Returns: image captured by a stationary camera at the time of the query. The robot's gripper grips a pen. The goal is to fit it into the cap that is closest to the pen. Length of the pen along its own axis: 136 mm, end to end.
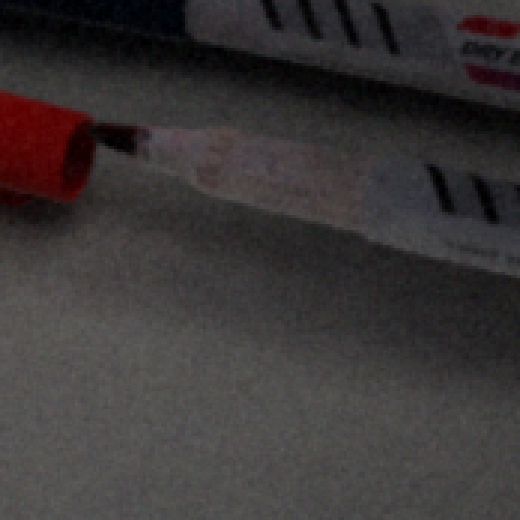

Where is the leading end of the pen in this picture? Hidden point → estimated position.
[87, 130]
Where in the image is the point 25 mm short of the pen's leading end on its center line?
[285, 176]
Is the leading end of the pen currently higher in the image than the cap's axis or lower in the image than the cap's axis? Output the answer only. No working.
higher
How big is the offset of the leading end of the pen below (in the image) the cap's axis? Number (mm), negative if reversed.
-3.5
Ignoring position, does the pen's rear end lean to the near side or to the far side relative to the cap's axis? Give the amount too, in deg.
1° to the near side
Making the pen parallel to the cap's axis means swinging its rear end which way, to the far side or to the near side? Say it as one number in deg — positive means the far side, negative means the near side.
1
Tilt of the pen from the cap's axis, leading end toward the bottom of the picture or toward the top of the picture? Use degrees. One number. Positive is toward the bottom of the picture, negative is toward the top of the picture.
1
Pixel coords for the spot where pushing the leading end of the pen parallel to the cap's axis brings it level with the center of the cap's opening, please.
[78, 128]
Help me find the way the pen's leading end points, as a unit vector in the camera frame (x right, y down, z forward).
[-0.92, -0.22, 0.32]
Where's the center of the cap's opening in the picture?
[78, 158]
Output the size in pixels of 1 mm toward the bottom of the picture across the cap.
8.5
